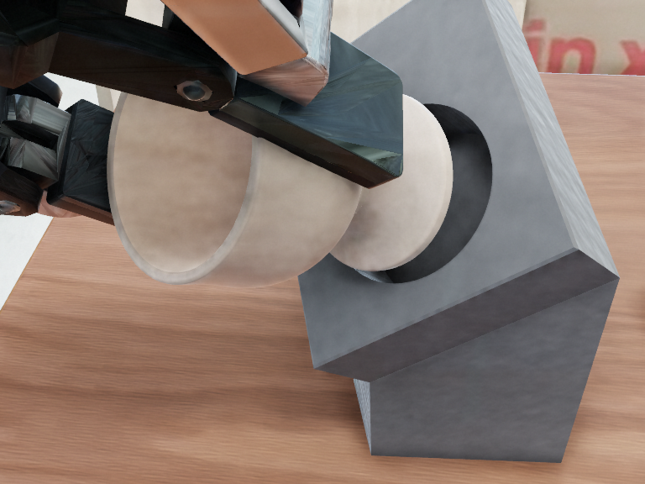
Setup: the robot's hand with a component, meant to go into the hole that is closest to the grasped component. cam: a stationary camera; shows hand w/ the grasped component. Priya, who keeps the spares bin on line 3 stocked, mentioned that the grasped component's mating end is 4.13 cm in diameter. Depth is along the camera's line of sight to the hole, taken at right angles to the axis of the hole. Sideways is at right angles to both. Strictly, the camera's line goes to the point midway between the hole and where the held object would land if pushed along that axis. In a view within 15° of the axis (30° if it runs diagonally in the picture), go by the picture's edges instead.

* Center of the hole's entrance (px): (406, 191)
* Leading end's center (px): (381, 181)
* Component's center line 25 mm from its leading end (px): (304, 172)
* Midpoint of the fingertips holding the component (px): (301, 179)
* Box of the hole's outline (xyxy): [331, 103, 492, 282]
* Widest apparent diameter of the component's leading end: 178 px
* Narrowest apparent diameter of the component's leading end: 136 px
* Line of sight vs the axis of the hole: 39°
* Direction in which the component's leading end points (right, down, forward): [0.70, 0.03, 0.72]
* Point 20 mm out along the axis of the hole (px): (355, 161)
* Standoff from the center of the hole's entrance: 6.7 mm
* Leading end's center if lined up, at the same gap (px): (389, 182)
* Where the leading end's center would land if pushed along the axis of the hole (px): (397, 191)
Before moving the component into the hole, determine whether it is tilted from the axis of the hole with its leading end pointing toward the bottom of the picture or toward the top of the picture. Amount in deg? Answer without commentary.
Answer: Up, 14°
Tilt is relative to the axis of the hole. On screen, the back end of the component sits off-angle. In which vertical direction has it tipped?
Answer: Down
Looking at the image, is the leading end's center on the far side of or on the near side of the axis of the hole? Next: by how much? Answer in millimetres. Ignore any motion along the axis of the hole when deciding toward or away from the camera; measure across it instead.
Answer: Far side, 2.3 mm
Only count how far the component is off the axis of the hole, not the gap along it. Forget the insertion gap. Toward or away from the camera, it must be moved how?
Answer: Toward the camera
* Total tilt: 15°
